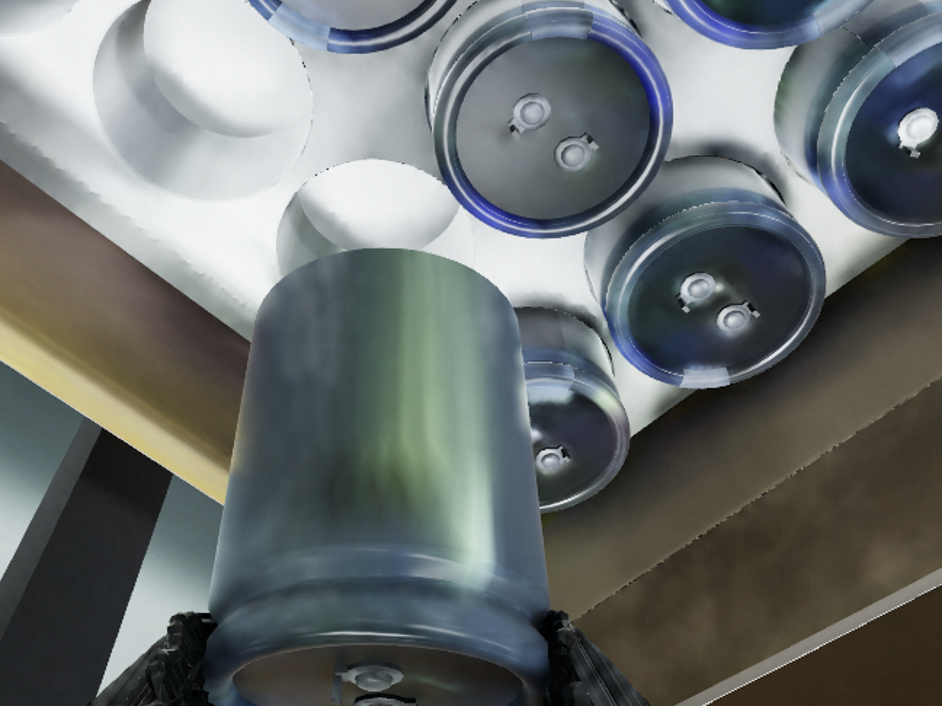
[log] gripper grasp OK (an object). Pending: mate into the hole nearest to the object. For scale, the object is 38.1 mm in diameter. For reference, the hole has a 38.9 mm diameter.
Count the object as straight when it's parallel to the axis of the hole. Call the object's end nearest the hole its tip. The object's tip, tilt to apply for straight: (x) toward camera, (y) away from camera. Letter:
y

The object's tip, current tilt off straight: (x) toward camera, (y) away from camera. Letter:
x

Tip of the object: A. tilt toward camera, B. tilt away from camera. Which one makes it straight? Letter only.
B

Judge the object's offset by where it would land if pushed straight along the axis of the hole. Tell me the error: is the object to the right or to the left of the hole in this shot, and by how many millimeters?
To the right, 3 millimeters

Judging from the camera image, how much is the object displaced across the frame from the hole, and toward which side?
3 mm toward the right

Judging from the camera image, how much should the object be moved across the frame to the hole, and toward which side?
3 mm toward the left

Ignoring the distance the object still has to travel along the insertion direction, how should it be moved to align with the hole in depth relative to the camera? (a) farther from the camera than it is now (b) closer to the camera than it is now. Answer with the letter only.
a

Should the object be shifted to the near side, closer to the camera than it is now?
No
